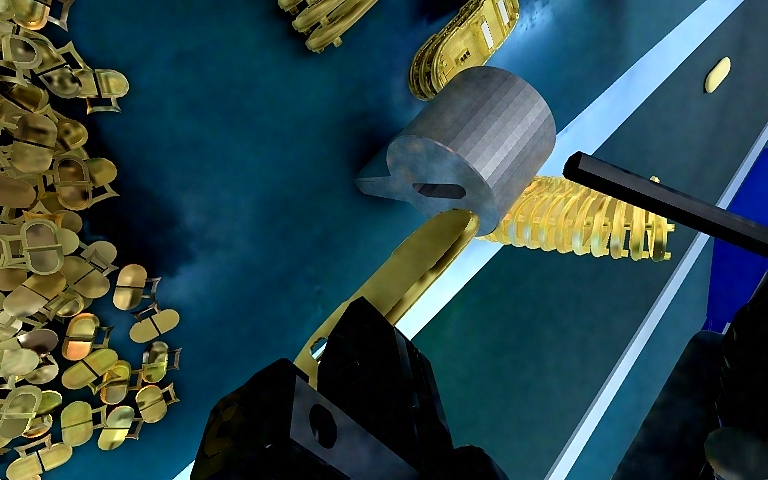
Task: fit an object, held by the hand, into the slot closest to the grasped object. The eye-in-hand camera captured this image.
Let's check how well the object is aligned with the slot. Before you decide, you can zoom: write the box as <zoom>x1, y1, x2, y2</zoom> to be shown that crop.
<zoom>230, 120, 590, 480</zoom>
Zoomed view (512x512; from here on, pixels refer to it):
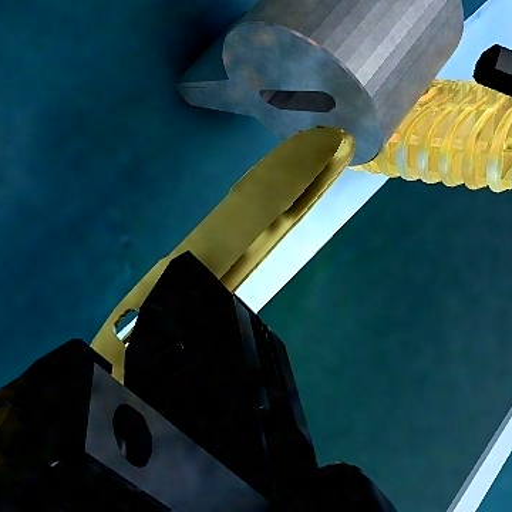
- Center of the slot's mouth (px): (296, 100)
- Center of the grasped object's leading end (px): (336, 130)
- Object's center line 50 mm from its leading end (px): (225, 247)
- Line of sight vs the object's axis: 63 degrees
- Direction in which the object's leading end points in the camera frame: [0.68, -0.68, 0.27]
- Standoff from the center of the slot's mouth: 3 mm
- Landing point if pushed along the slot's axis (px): (341, 123)
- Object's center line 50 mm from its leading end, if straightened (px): (236, 255)

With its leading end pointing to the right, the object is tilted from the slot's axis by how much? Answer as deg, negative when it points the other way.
4

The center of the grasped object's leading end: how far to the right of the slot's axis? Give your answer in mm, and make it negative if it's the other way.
15

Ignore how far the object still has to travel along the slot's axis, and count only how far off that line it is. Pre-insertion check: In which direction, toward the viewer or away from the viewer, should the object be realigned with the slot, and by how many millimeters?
Away from the viewer, 6 mm

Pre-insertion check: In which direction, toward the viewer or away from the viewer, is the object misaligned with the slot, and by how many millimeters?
Toward the viewer, 6 mm

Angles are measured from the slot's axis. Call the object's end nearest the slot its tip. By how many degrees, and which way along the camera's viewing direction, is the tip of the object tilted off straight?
2° toward the camera

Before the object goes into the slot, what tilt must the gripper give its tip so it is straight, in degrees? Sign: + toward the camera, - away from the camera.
-2°
